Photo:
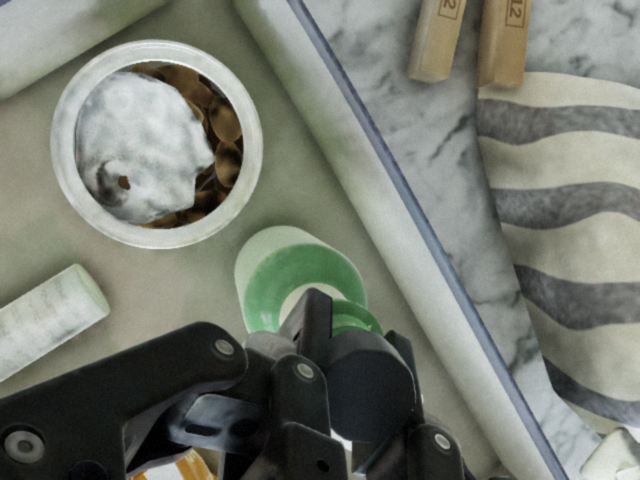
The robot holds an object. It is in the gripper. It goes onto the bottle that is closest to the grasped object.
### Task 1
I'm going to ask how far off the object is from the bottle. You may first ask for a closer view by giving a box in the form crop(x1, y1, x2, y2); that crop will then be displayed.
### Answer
crop(270, 270, 430, 430)
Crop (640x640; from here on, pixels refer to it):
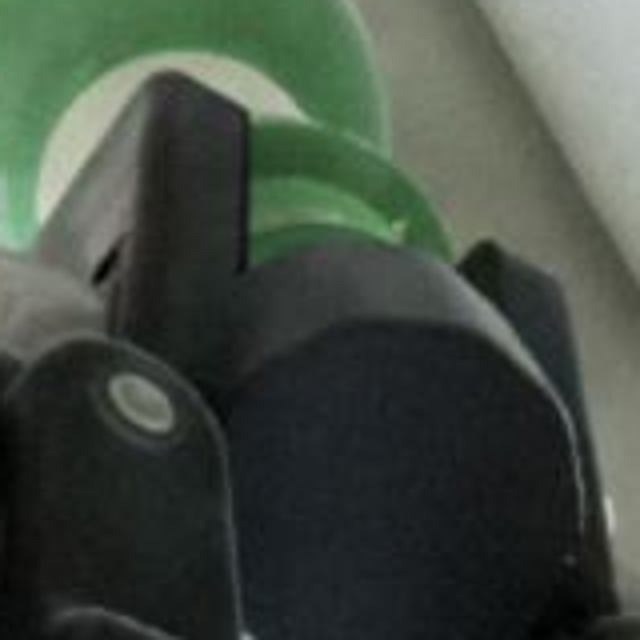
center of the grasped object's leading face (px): (343, 413)
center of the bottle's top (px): (312, 372)
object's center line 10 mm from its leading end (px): (371, 478)
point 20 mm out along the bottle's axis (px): (378, 463)
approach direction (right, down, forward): [-0.15, -0.09, 0.98]
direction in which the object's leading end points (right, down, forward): [-0.11, -0.18, 0.98]
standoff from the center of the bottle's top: 14.6 mm
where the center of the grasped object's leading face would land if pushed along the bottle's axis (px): (298, 351)
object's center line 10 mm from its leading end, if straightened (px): (379, 462)

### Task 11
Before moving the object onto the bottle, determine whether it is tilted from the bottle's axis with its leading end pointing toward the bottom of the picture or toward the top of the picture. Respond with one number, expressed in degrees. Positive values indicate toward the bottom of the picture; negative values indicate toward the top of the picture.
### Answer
-5

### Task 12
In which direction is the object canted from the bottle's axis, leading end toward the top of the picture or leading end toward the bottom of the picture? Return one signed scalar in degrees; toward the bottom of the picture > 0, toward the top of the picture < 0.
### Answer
-5

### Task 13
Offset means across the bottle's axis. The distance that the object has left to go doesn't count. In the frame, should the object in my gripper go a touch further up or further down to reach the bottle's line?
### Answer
down

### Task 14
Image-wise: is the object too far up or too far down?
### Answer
Too far up

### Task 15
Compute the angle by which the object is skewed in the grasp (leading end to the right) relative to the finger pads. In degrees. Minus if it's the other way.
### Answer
1

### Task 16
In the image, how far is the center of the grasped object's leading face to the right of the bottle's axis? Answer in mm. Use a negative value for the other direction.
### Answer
-1.0

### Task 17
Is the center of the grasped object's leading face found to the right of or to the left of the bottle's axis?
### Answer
left
